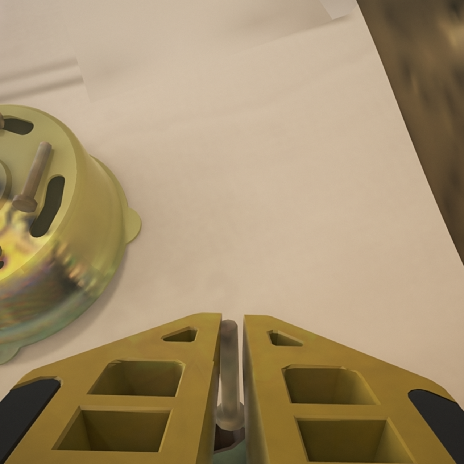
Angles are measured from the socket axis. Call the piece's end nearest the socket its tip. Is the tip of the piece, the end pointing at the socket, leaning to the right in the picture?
No
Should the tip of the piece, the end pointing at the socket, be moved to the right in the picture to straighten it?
Yes
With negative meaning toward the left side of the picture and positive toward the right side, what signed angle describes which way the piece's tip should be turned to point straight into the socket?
+5°
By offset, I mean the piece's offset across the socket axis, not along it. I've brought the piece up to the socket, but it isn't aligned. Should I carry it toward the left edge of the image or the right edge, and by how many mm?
The left edge, 3.7 mm
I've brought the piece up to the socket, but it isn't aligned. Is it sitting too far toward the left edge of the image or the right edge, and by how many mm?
The right edge, 3.7 mm
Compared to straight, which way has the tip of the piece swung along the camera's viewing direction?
Away from the camera
